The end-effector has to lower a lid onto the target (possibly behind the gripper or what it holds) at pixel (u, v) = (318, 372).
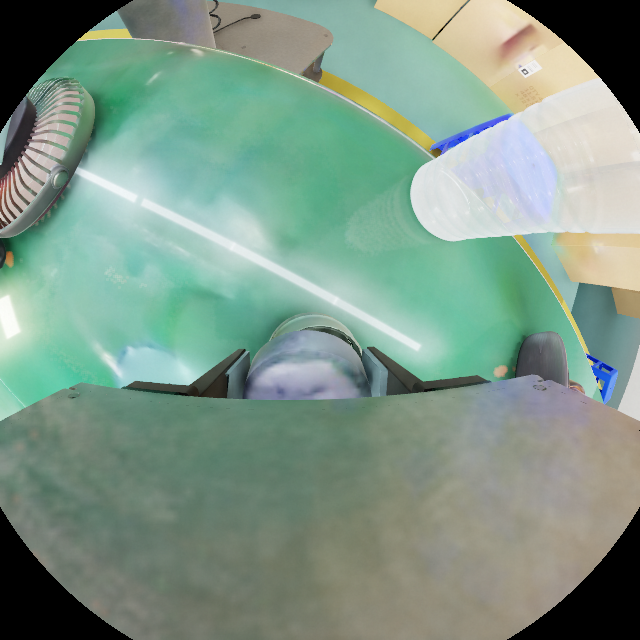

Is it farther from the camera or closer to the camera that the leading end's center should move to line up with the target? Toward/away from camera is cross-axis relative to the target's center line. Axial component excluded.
Farther

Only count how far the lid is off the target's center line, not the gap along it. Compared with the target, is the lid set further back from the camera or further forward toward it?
Further forward

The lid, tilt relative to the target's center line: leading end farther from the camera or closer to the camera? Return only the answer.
Closer

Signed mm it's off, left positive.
7.8 mm

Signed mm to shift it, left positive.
-7.8 mm

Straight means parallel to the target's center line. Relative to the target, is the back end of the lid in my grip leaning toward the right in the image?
No

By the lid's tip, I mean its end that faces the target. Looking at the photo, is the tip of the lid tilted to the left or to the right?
To the right.
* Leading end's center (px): (306, 381)
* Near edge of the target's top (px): (301, 326)
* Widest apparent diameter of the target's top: 98 px
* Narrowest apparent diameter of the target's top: 89 px
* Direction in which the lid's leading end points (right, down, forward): [-0.05, -0.42, 0.91]
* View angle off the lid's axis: 39°
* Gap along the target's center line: 12.8 mm
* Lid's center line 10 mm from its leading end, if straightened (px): (309, 390)
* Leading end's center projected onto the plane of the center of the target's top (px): (304, 372)
